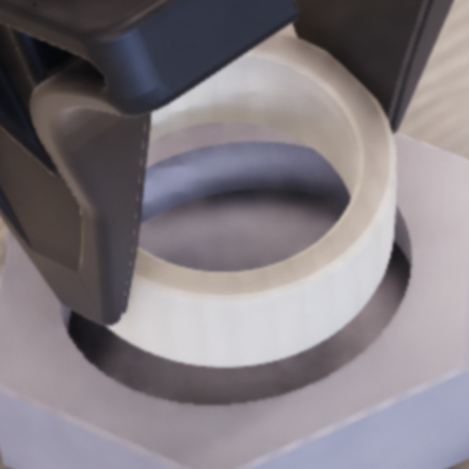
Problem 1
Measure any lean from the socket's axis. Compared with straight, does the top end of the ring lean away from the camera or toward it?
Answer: toward
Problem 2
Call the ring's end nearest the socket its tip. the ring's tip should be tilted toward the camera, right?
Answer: yes
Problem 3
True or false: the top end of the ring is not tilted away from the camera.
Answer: True
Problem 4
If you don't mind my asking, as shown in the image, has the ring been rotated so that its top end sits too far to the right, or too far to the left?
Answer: Its top end sits 5.7° too far to the right.
